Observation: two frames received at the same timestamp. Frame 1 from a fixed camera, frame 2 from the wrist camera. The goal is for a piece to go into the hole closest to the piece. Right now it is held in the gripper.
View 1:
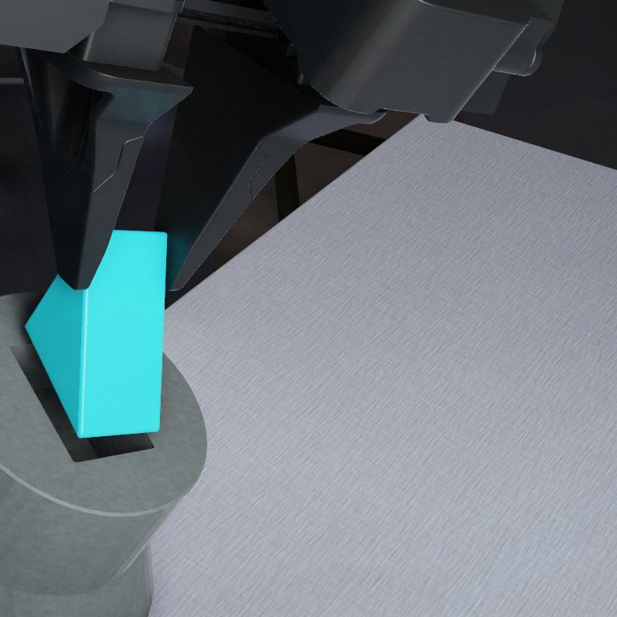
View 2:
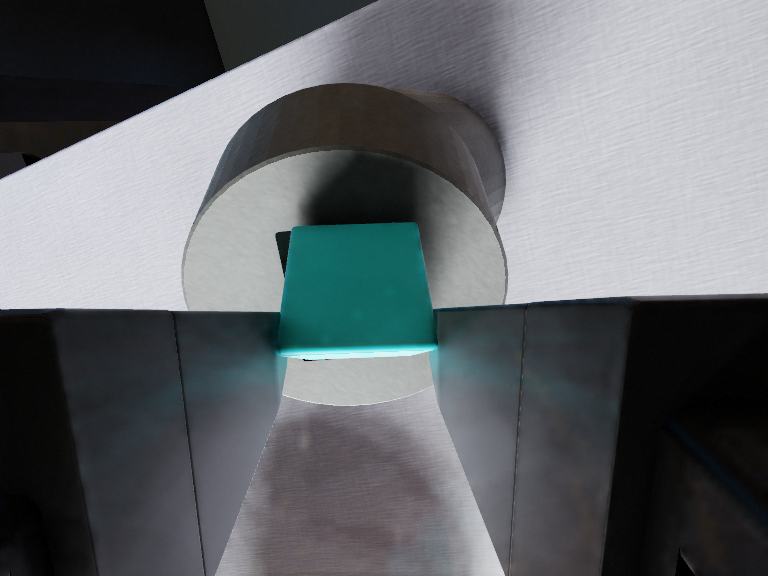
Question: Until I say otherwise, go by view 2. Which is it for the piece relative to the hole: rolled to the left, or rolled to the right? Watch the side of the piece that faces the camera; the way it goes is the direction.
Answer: right

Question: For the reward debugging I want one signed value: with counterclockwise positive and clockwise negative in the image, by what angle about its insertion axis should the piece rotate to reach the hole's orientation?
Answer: 4°

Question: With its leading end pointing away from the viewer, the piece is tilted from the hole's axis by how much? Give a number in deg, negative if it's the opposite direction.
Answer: -1

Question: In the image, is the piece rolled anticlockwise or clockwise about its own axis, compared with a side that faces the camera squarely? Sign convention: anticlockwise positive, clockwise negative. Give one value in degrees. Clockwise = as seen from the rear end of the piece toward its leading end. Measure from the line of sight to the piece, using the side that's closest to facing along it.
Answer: 1

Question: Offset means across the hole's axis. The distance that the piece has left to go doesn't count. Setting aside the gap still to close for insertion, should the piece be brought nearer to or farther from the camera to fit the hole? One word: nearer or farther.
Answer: farther

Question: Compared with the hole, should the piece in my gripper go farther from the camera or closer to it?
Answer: It should go farther from the camera.

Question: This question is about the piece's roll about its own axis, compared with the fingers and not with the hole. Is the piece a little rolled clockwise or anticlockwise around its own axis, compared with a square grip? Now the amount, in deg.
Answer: 1° anticlockwise
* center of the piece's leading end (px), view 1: [90, 379]
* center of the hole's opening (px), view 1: [82, 397]
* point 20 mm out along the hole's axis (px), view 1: [112, 352]
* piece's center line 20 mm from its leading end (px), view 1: [122, 335]
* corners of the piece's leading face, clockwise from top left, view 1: [22, 325], [102, 324], [158, 433], [77, 440]
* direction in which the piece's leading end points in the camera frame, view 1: [-0.53, 0.65, 0.54]
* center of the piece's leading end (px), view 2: [357, 293]
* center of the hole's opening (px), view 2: [346, 297]
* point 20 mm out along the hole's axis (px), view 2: [345, 352]
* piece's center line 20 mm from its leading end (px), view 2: [359, 350]
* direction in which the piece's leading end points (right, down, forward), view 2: [-0.05, -0.62, 0.79]
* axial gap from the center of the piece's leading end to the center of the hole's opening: 3.2 mm
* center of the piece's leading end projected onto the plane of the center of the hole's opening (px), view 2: [357, 285]
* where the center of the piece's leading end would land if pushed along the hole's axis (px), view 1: [85, 386]
